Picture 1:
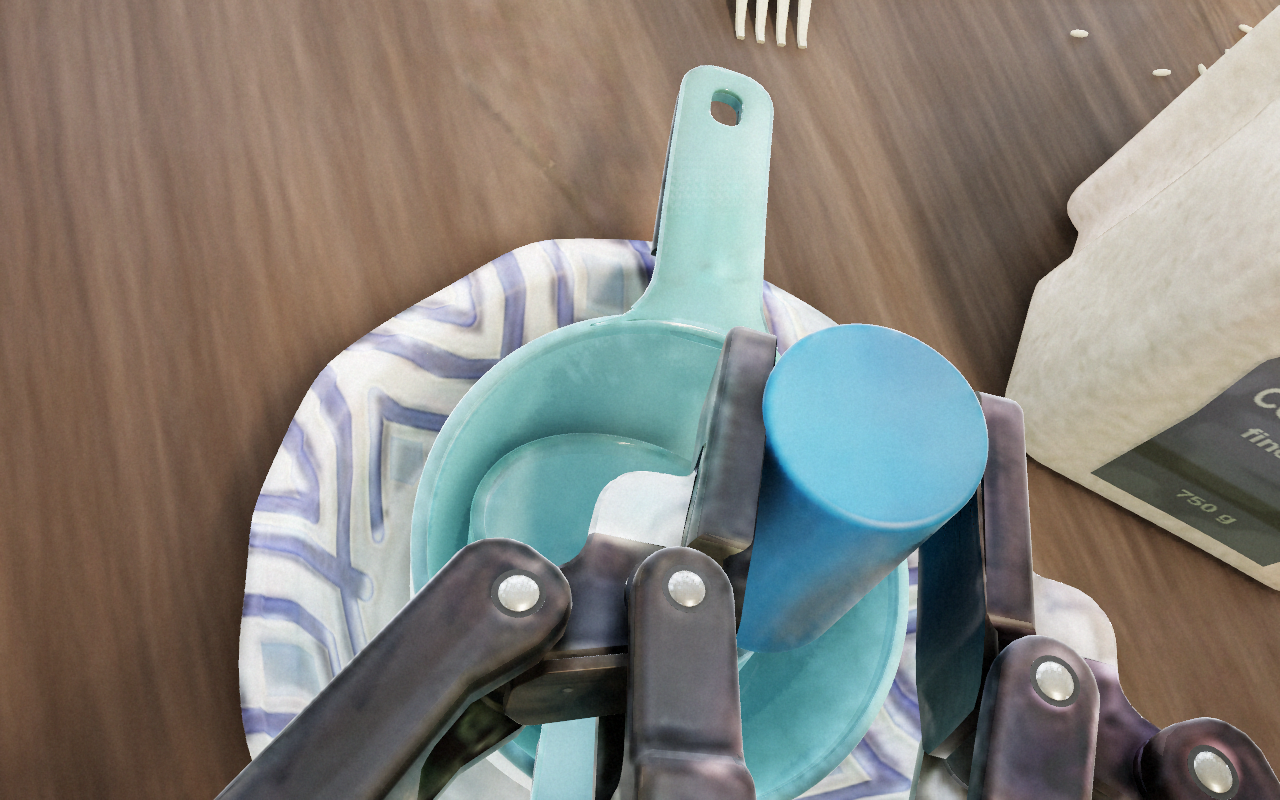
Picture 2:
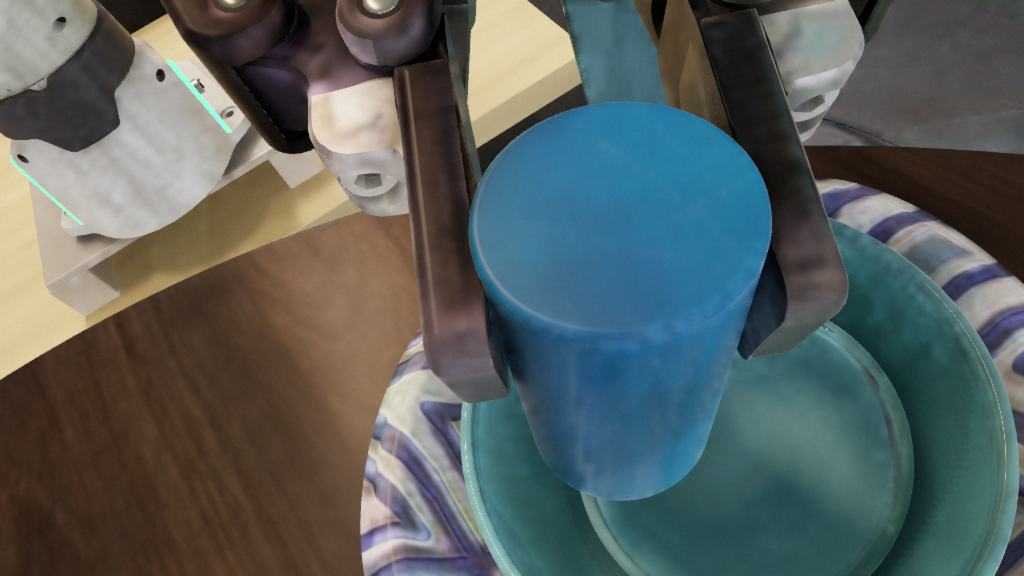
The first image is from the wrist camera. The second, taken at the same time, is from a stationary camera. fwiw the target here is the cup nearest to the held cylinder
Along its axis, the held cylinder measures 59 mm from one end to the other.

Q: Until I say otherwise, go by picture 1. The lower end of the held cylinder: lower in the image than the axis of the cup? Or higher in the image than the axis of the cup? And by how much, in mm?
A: 3.3 mm lower

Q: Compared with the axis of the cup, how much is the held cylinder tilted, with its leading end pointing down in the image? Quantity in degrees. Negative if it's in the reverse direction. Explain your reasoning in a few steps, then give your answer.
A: Leading end at (761, 569)
50 mm back along its center line: (857, 449)
If it were straight, that would be at (892, 479)
The difference has a component of 27.4 px up in the image
At about 6.93 px/mm, that's 27.4 / 6.93 = 4.0 mm
Its rear end leans asin(4.0 / 50) = 5° that way, so its leading end points down in the image
Final answer: 5

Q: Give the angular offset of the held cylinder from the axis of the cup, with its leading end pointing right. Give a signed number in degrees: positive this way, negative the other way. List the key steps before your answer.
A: Leading end at (761, 569)
50 mm back along its center line: (857, 449)
If it were straight, that would be at (892, 479)
The difference has a component of 31.6 px left
At about 6.73 px/mm, that's 31.6 / 6.73 = 4.7 mm
Its rear end leans asin(4.7 / 50) = 5° that way, so its leading end points right
Final answer: 5
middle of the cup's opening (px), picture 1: (676, 548)
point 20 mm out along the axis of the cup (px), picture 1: (713, 515)
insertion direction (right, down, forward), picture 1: [-0.26, 0.38, 0.89]
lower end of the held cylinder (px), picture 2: (618, 414)
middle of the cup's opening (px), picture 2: (705, 401)
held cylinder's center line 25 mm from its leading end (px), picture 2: (616, 353)
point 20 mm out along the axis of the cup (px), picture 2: (702, 348)
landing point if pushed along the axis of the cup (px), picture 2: (620, 419)
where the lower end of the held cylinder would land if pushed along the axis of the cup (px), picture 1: (756, 572)
